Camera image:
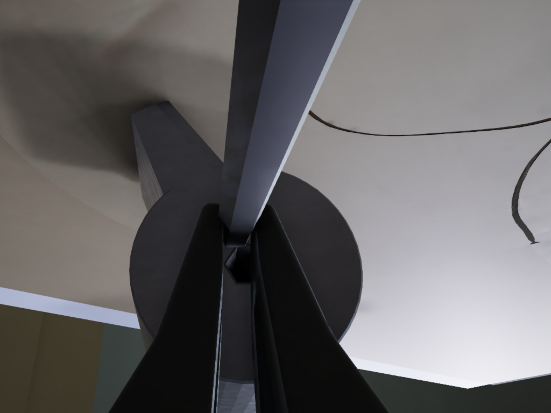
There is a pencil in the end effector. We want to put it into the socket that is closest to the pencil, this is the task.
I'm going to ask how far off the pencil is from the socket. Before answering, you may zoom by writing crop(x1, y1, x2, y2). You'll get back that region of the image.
crop(120, 80, 440, 400)
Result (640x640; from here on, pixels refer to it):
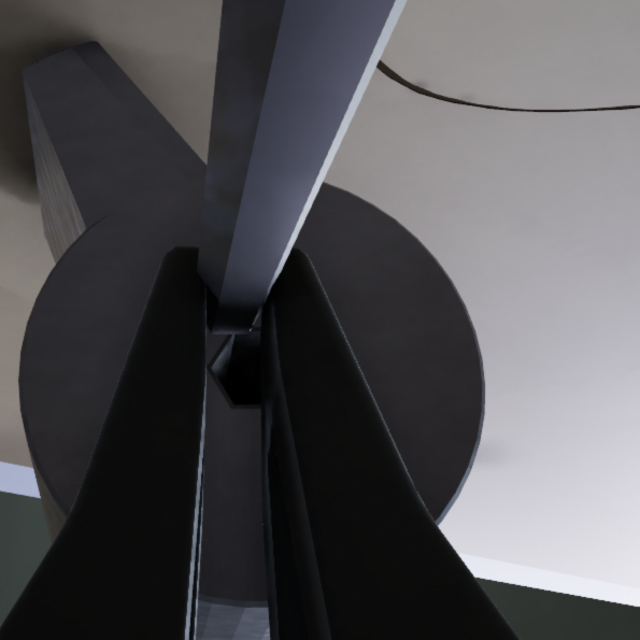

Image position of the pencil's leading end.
(229, 303)

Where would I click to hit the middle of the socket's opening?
(258, 367)

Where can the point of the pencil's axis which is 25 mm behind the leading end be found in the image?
(244, 252)

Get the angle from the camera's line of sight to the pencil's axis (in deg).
9.4

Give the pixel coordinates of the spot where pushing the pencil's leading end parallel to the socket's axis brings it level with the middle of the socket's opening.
(213, 403)

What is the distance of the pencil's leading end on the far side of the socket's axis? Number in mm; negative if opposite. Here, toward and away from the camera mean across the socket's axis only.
-5.6

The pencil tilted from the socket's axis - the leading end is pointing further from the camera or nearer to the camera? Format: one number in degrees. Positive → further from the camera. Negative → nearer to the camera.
15.8

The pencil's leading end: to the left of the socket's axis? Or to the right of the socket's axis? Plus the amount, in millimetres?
4.4 mm left

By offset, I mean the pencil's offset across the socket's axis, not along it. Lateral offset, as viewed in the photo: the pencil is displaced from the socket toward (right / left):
Left
